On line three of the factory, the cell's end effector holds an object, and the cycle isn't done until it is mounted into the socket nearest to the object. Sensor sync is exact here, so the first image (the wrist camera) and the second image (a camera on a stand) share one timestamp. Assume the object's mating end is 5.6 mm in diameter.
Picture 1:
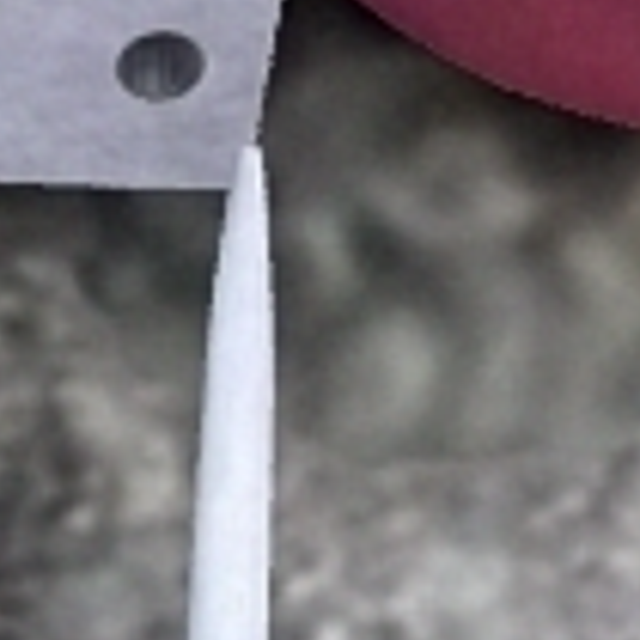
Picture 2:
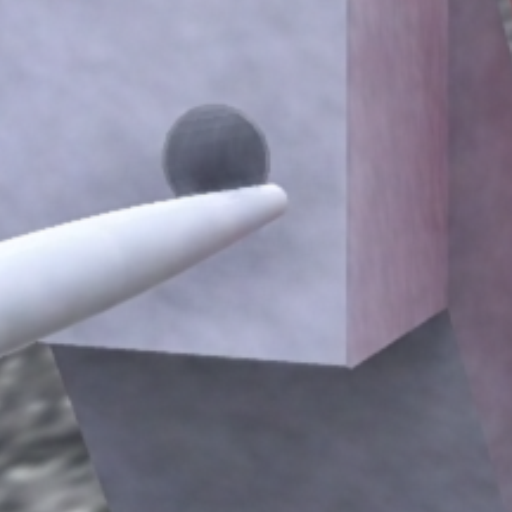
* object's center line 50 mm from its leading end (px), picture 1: (228,607)
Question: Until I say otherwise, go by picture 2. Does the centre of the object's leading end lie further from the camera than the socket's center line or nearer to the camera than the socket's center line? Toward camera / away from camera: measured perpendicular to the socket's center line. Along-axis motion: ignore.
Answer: nearer
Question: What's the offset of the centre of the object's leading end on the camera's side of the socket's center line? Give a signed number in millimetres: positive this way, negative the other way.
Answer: 6.7
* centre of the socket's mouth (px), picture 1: (160,66)
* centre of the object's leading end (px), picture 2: (271,201)
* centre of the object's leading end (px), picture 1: (248,155)
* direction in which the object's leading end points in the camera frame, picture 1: [0.03, -0.69, 0.72]
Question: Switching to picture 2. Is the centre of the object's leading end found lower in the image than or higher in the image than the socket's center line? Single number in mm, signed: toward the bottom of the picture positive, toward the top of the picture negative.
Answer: 3.9
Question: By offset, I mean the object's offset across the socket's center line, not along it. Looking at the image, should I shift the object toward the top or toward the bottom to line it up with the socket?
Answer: Shift it toward the top of the image.
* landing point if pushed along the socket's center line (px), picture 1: (237,86)
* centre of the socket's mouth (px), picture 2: (215,159)
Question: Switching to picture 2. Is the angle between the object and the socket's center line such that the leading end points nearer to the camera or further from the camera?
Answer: nearer
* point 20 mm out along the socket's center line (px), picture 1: (179,210)
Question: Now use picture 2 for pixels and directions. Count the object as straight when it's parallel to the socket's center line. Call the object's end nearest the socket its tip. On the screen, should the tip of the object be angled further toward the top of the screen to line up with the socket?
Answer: No
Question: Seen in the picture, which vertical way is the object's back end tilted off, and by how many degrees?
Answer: Down, 2°
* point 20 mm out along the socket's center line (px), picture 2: (118,180)
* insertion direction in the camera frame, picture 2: [0.45, -0.04, 0.89]
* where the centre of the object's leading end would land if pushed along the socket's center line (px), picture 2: (311,189)
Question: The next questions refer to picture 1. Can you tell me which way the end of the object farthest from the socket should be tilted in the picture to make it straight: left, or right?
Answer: Right
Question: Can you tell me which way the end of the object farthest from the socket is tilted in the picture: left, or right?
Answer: Left
